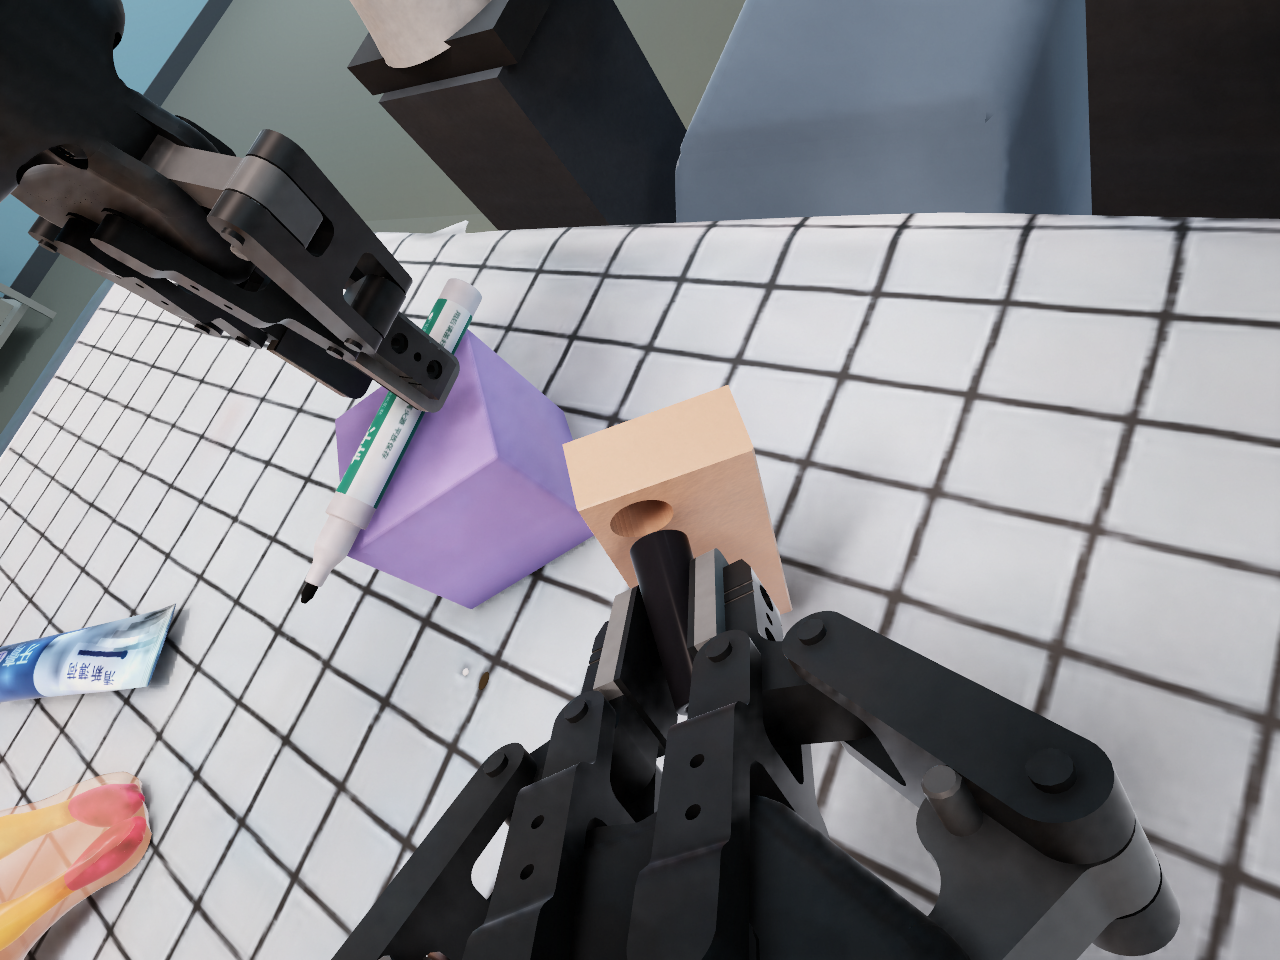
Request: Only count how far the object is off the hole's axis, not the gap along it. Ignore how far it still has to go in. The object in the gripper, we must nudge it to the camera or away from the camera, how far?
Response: To the camera, 5.5 mm.
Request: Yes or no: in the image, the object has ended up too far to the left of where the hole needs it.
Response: No
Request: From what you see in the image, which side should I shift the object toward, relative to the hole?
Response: The left
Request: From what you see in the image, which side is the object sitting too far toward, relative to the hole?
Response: The right
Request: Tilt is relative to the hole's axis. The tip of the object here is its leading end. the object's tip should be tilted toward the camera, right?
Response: no
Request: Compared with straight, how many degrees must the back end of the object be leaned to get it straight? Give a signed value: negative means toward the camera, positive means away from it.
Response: -2°
